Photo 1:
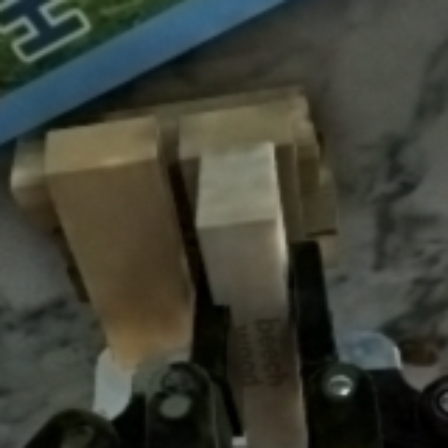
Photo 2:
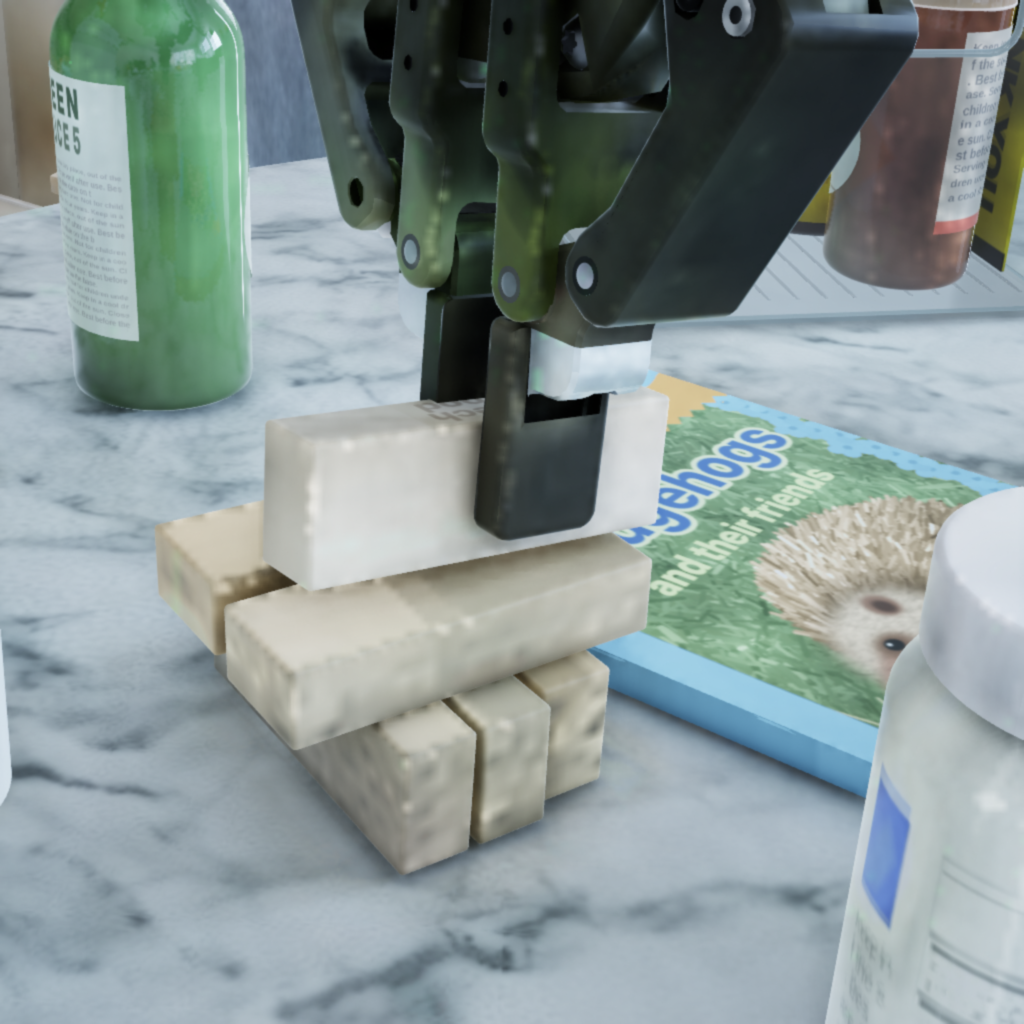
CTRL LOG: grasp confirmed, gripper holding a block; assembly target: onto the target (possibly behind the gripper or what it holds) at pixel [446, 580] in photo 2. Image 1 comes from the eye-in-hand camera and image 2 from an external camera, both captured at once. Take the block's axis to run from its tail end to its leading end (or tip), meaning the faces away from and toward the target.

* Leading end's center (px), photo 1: [258, 276]
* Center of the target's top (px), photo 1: [256, 268]
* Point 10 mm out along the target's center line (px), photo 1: [260, 298]
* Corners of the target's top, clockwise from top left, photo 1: [176, 158], [296, 139], [315, 349], [227, 362]
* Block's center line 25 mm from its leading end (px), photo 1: [258, 353]
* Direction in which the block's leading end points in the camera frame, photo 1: [0.00, -0.71, 0.71]
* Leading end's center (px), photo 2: [469, 542]
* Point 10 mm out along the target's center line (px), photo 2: [447, 530]
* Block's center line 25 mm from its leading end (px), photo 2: [479, 406]
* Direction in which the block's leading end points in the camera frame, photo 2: [-0.08, 0.94, 0.34]
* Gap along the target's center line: 6.7 mm
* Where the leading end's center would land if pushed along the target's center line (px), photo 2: [468, 574]
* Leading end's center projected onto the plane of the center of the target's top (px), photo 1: [255, 256]
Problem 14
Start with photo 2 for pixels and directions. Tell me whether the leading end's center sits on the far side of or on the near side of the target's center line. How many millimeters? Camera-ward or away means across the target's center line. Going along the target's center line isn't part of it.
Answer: Far side, 2.2 mm
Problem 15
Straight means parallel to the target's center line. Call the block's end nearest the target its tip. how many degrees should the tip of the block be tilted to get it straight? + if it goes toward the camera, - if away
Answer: -8°
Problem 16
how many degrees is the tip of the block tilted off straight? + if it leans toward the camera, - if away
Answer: +8°
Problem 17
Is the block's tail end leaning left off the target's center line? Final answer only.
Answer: No
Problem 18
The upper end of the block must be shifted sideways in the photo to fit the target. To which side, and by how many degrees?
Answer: Left, 2°
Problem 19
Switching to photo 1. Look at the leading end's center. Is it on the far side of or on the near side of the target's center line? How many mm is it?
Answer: Near side, 4.5 mm
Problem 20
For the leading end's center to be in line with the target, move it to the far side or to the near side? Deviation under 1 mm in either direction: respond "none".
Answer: Far side
